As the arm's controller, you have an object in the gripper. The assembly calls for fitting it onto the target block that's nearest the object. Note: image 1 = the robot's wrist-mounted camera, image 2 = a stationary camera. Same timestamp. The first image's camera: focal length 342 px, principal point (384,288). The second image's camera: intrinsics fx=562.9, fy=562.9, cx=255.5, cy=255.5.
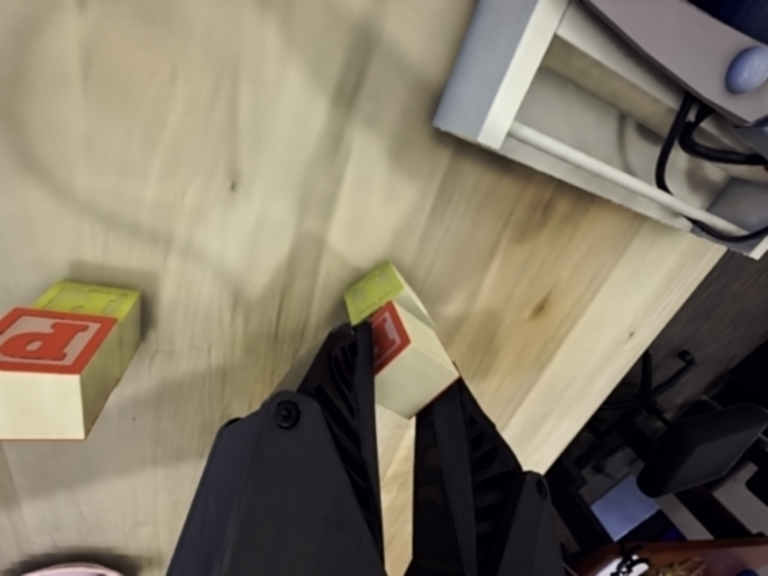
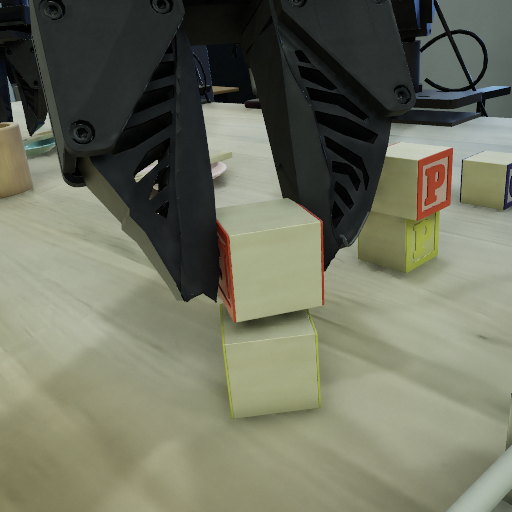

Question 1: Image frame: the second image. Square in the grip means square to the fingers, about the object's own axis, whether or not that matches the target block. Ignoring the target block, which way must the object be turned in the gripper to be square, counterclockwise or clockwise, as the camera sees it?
It must be turned counterclockwise in the gripper.
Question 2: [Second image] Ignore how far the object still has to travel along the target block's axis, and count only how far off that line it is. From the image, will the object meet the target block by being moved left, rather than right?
Yes
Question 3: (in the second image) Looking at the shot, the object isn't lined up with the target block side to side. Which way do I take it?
Left
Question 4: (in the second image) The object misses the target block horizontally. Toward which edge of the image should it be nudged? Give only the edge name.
left
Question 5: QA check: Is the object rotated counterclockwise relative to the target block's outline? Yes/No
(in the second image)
Yes
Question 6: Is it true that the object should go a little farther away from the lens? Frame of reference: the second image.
No
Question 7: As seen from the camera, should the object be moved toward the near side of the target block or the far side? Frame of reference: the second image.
near
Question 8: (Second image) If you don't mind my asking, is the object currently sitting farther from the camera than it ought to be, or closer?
farther
